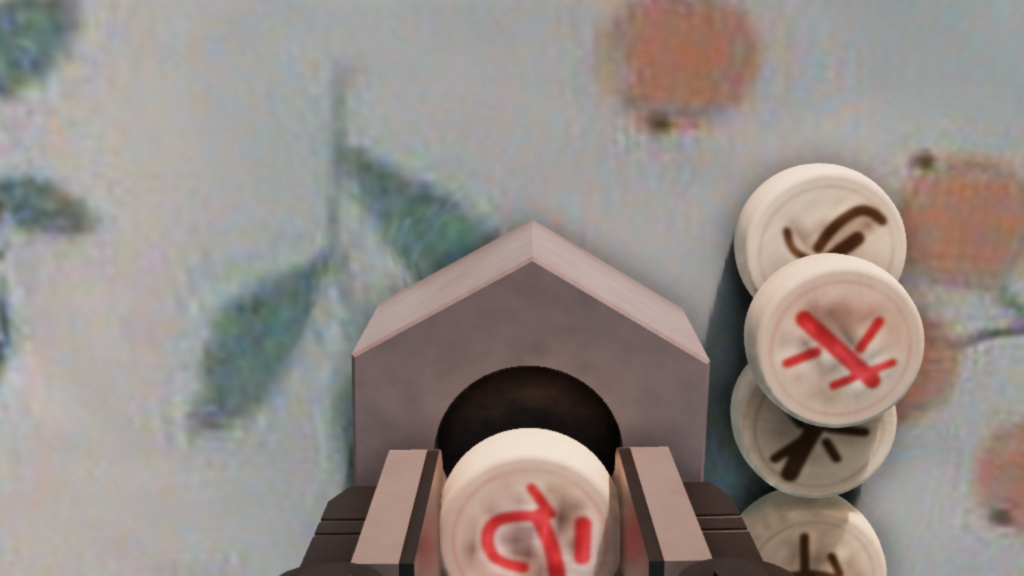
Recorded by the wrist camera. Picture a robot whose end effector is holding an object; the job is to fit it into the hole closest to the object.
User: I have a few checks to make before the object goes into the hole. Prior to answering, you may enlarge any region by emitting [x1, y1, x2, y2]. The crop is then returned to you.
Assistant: [280, 216, 640, 576]
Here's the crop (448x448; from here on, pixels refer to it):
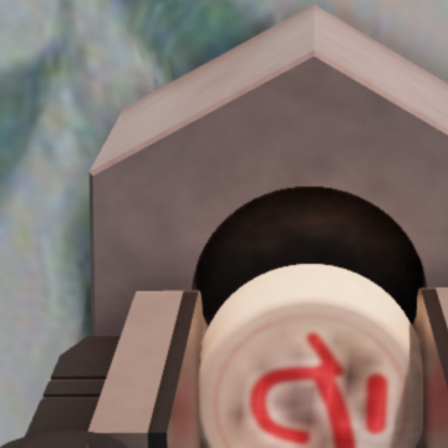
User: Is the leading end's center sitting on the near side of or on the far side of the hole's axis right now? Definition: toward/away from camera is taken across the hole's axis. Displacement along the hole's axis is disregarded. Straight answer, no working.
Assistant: far side
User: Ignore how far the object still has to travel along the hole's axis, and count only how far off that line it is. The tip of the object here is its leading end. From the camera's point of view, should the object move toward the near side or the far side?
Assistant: Toward the near side.
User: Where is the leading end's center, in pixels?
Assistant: (310, 365)
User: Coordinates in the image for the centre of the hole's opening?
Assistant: (309, 299)
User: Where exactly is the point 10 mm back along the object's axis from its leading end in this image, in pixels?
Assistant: (310, 405)
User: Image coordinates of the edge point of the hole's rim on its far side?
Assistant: (308, 408)
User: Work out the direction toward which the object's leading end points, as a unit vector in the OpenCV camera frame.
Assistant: [0.01, -0.23, 0.97]
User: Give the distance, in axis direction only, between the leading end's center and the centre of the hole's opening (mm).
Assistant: 1.5 mm
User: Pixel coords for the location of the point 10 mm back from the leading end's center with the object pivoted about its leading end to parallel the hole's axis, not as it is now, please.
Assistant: (310, 404)
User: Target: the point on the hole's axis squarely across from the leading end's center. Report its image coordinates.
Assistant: (309, 304)
